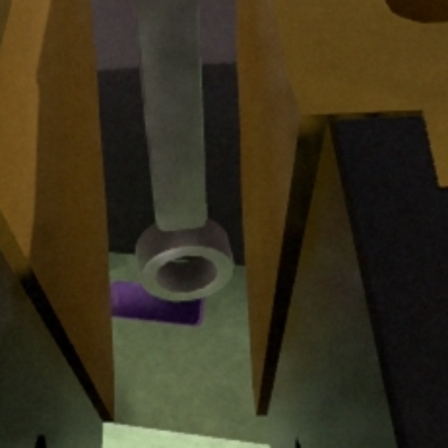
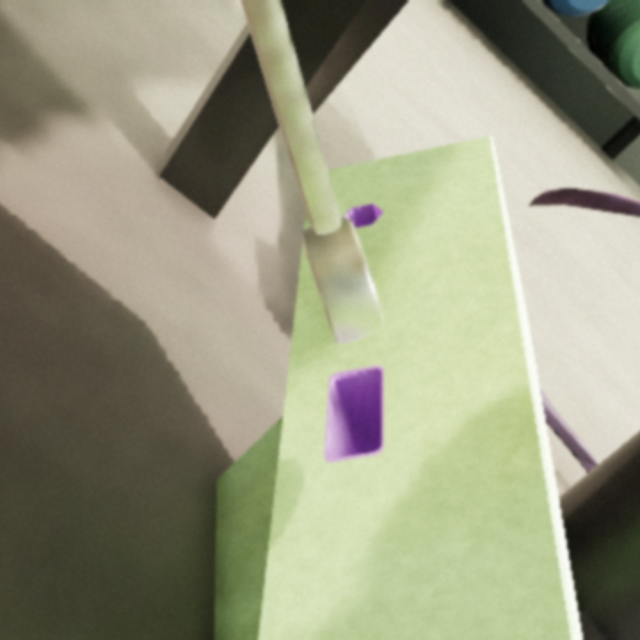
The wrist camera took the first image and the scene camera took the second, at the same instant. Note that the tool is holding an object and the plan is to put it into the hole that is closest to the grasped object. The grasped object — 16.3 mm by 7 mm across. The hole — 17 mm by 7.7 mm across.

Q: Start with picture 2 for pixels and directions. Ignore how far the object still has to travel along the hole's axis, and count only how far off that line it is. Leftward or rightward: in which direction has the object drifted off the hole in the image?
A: Rightward

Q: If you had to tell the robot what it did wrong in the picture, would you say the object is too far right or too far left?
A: I'd say it's too far right.

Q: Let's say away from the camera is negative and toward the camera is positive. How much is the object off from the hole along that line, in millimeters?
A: -5.4 mm

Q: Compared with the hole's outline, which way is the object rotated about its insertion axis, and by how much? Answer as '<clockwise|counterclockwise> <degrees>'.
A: counterclockwise 13.9

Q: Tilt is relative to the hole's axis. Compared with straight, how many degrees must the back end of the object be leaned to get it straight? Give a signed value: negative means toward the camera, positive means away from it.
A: +2.1°

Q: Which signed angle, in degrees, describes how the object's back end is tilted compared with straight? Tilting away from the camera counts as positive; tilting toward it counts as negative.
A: -2.1°
